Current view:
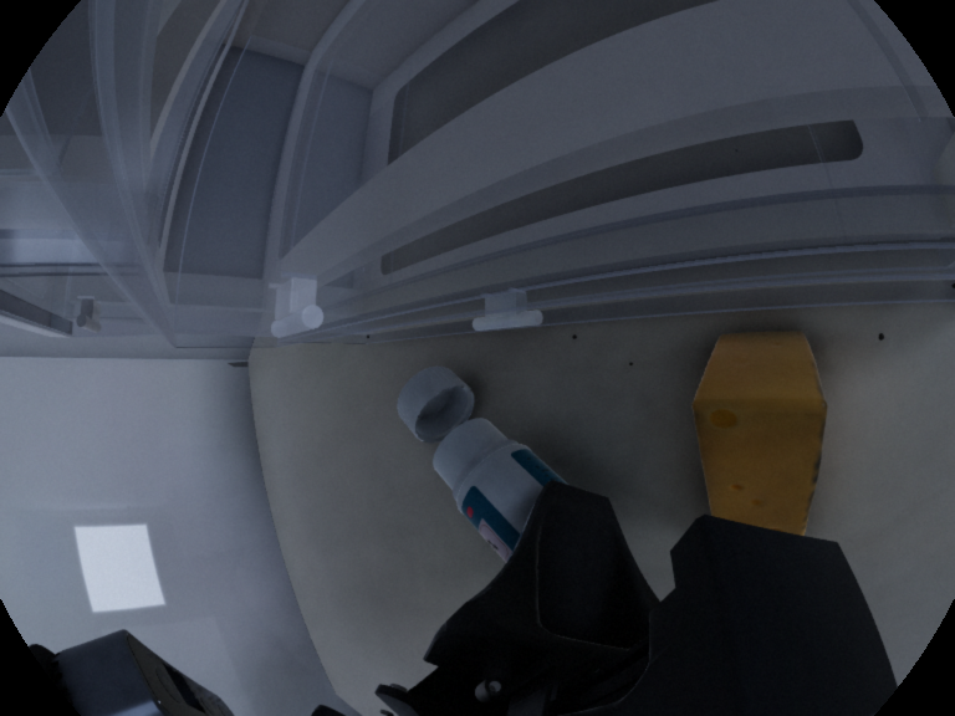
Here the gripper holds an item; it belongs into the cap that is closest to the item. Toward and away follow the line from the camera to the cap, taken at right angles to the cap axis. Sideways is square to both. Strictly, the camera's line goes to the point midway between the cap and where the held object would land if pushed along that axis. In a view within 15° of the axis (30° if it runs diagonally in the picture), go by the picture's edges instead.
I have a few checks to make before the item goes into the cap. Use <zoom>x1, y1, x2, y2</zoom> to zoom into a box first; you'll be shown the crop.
<zoom>310, 300, 530, 520</zoom>
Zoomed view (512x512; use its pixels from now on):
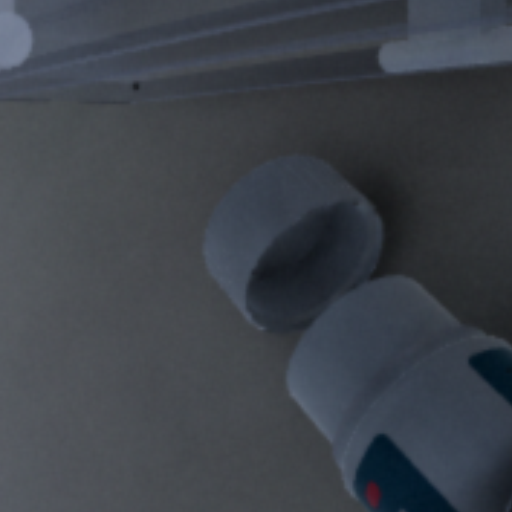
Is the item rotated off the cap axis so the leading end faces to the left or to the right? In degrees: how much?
0°
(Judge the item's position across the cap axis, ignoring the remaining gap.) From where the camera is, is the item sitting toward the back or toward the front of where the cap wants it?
front
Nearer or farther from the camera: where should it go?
farther
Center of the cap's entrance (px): [317, 269]
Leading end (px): [358, 343]
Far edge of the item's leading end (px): [386, 371]
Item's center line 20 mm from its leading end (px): [428, 416]
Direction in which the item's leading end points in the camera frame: [-0.61, -0.49, 0.62]
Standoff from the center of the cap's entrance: 26 mm
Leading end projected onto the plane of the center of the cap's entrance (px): [280, 259]
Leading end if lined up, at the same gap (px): [393, 349]
